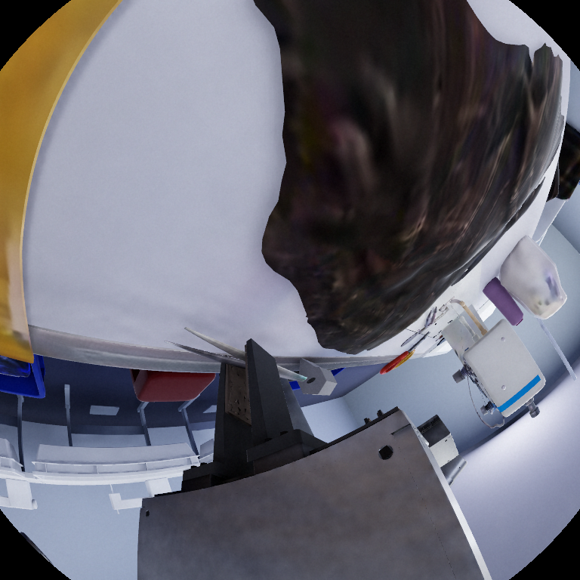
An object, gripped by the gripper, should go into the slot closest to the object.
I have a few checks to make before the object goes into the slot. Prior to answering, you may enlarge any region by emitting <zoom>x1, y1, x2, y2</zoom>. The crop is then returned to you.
<zoom>260, 320, 360, 420</zoom>
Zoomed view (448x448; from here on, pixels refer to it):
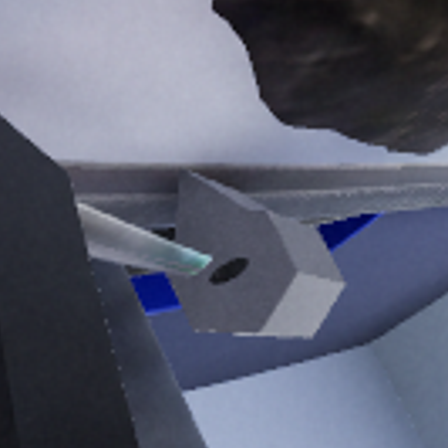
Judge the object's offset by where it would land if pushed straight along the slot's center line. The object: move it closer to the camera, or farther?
Farther
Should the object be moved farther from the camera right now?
Yes
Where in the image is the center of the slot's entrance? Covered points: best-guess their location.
[229, 271]
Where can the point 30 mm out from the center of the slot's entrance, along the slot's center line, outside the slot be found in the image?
[180, 260]
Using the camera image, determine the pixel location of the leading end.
[197, 267]
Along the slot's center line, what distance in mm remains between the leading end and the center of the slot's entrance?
31.0 mm
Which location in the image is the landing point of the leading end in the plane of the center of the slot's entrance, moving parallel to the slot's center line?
[246, 277]
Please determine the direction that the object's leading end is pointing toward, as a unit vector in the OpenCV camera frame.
[0.48, 0.43, 0.77]
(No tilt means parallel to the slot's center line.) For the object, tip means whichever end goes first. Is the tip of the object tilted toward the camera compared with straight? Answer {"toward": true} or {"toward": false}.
{"toward": true}
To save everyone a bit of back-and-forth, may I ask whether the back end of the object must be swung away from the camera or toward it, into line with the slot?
Toward
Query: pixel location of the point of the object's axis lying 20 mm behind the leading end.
[154, 254]
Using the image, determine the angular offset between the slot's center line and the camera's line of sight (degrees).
21
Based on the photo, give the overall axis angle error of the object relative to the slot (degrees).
5
